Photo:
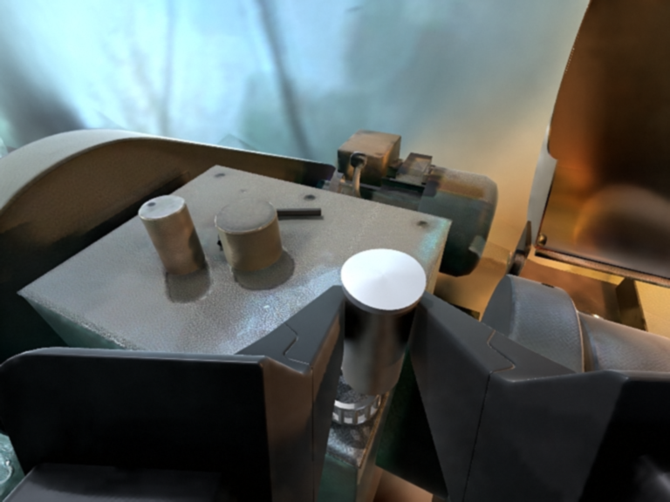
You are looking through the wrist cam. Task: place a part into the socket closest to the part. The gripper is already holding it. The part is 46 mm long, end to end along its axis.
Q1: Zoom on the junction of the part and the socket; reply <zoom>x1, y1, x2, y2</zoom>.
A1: <zoom>300, 250, 550, 500</zoom>
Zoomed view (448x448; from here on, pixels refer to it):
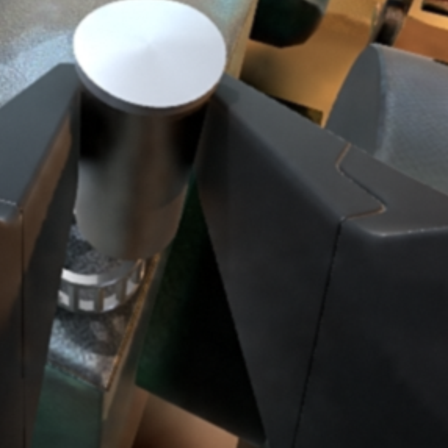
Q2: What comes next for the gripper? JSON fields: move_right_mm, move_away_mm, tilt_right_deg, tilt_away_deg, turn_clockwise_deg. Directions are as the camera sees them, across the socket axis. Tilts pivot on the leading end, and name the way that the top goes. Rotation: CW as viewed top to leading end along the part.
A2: {"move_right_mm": -7.3, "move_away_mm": 2.5, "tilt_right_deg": -1, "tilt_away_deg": 1, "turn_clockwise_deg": 0}
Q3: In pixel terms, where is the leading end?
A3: [126, 211]
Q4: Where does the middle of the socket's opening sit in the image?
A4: [88, 227]
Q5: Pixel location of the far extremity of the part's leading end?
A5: [127, 167]
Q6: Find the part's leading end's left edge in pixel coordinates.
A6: [74, 207]
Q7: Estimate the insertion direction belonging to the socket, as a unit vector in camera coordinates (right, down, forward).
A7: [0.02, 0.76, 0.65]
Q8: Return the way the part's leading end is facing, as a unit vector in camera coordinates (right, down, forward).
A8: [0.00, 0.75, 0.66]
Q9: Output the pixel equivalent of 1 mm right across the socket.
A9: 4.8
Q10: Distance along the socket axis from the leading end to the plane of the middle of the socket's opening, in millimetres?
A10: 11.5 mm
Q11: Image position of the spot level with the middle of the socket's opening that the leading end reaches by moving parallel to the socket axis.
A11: [123, 241]
